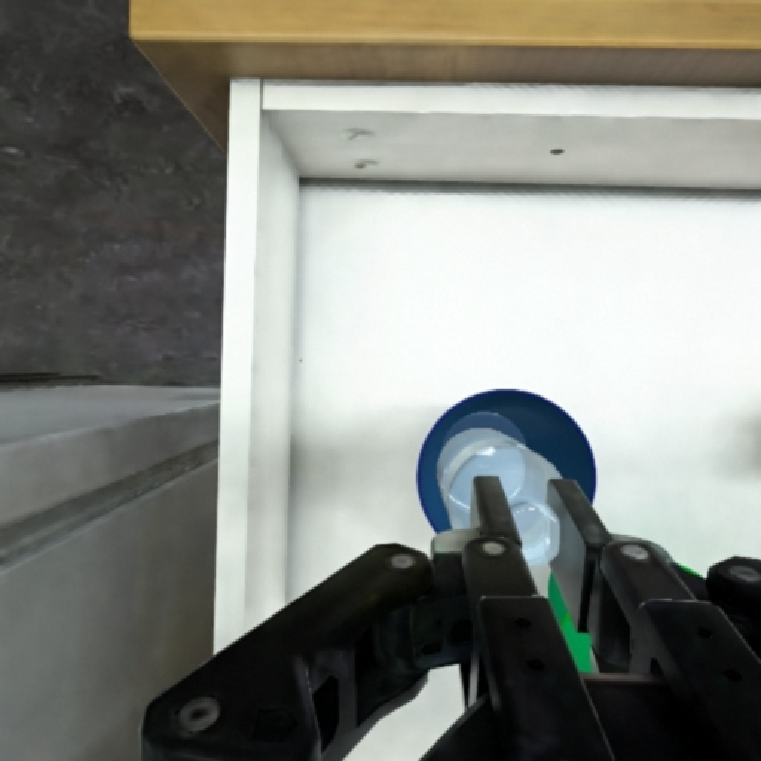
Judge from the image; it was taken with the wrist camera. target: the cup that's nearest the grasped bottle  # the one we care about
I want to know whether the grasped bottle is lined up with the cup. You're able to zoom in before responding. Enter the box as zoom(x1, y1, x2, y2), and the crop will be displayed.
zoom(240, 270, 630, 660)
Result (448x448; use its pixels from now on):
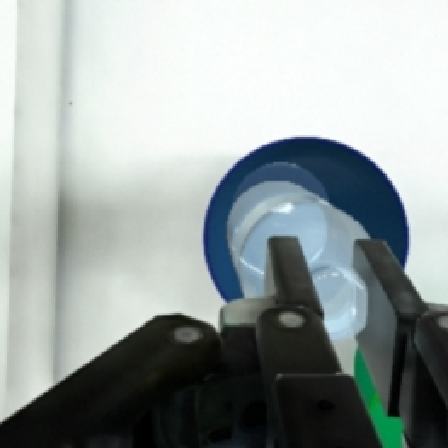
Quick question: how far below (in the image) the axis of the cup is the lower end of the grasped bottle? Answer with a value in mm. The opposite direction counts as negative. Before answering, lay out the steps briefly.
Leading end at (276, 230), cup at (305, 239)
Gap along the axis ≈ 3.1 mm
Pushed straight in, it lands at (275, 229)
Its miss has a component of 9.8 px toward the top of the picture
Scale that way ≈ 2.64 px/mm
Offset = 9.8 / 2.64 = 3.7 mm
Final answer: -3.7
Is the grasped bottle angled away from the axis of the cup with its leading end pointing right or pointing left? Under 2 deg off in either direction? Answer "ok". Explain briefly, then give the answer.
Leading end at (276, 230)
50 mm back along its center line: (293, 253)
If it were straight, that would be at (295, 256)
The difference has a component of 1.6 px left
At about 3.29 px/mm, that's 1.6 / 3.29 = 0.5 mm
Its tail end leans asin(0.5 / 50) = 1° that way, so its leading end points right
Final answer: ok
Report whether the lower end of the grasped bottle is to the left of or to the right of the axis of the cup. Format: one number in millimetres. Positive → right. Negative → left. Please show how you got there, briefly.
Leading end at (276, 230), cup at (305, 239)
Gap along the axis ≈ 3.1 mm
Pushed straight in, it lands at (275, 229)
Its miss has a component of 30.1 px left
Scale that way ≈ 2.65 px/mm
Offset = 30.1 / 2.65 = 11.4 mm
Final answer: -11.4
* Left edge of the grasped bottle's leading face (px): (226, 230)
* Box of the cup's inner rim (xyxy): [207, 140, 406, 337]
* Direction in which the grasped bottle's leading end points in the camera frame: [0.05, 0.00, 1.00]
